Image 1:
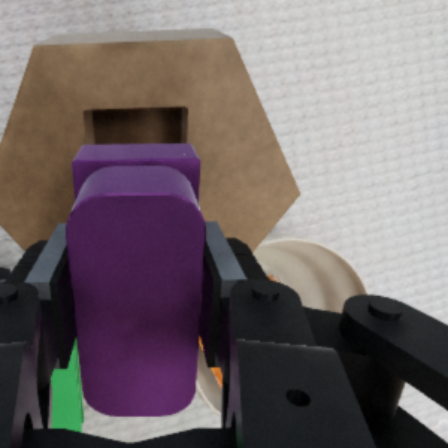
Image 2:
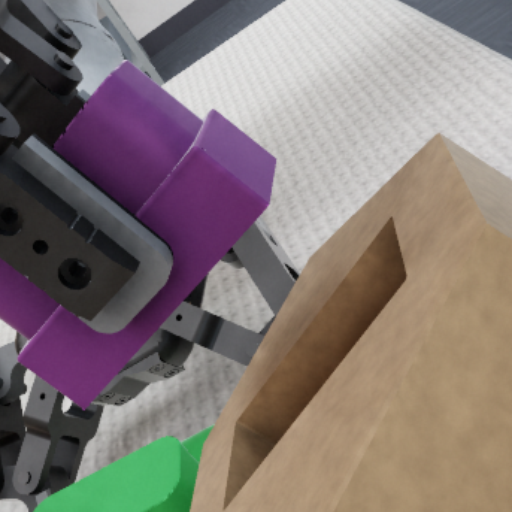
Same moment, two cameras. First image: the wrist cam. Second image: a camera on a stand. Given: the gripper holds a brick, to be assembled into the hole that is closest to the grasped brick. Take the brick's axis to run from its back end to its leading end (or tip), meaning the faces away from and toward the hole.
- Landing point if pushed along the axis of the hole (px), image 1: (139, 199)
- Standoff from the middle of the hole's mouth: 34 mm

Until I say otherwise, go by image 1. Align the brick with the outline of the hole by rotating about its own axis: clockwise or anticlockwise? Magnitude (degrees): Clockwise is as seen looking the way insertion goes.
1 degree anticlockwise
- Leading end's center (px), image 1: (138, 246)

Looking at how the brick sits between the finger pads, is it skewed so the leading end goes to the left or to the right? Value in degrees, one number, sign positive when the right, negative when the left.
0
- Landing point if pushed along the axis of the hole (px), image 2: (309, 360)
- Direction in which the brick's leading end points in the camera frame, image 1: [0.00, -0.45, 0.89]
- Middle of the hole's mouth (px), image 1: (138, 199)
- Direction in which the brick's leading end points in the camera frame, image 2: [0.78, 0.61, 0.14]

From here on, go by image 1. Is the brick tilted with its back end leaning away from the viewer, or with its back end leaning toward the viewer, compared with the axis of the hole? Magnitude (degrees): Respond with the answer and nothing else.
7 degrees toward

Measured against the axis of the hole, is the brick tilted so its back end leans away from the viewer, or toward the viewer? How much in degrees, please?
7 degrees toward
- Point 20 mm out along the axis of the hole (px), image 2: (233, 314)
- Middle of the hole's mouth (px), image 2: (309, 360)
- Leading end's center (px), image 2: (181, 282)

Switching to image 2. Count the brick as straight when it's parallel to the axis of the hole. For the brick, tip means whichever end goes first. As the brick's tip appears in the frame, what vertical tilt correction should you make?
Tip tilted up
